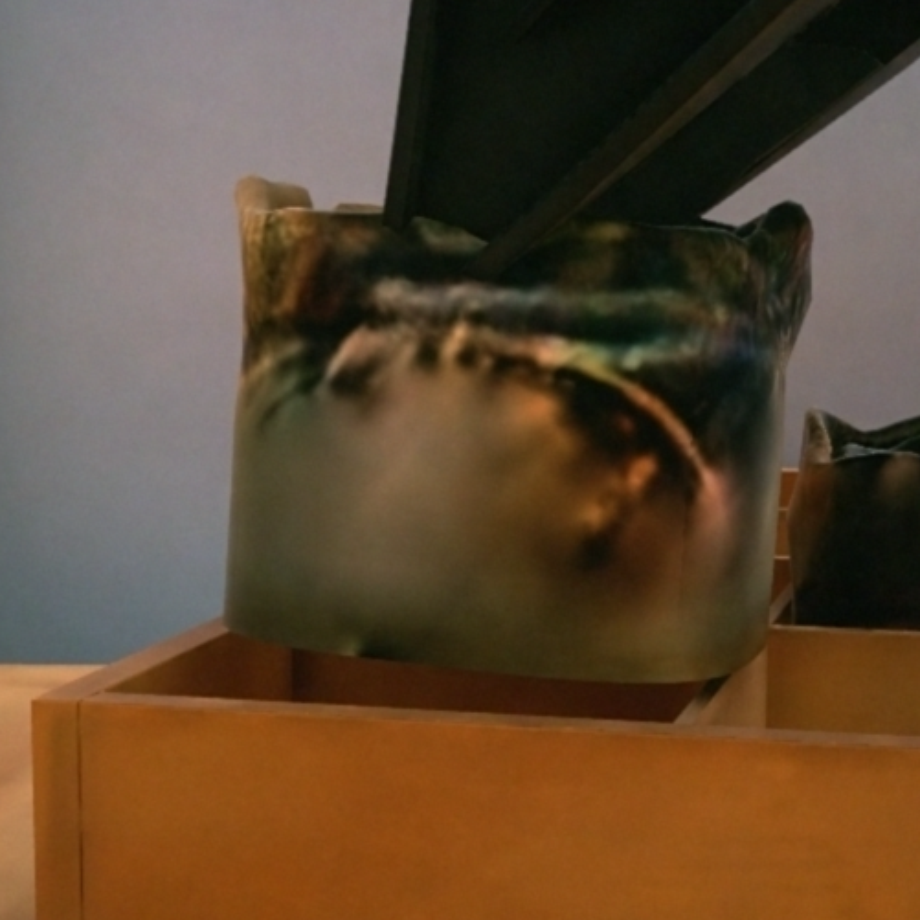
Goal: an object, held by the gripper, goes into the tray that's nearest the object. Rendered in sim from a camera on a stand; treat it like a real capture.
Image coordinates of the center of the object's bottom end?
(504, 631)
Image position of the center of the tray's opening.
(453, 658)
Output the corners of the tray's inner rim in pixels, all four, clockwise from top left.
(95, 696), (290, 605), (753, 626), (669, 728)
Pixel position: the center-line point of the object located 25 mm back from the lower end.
(514, 468)
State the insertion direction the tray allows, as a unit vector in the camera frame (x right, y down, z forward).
[-0.01, 0.99, 0.13]
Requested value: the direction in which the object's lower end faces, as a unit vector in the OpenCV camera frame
[-0.07, 0.99, 0.11]
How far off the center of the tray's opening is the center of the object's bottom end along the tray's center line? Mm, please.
4.3 mm
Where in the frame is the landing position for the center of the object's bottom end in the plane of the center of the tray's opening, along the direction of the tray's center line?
(504, 658)
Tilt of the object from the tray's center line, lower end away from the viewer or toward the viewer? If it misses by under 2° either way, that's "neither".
neither
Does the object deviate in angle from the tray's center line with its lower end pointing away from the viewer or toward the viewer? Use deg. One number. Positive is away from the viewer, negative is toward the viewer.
-1
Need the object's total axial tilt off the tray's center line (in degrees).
4
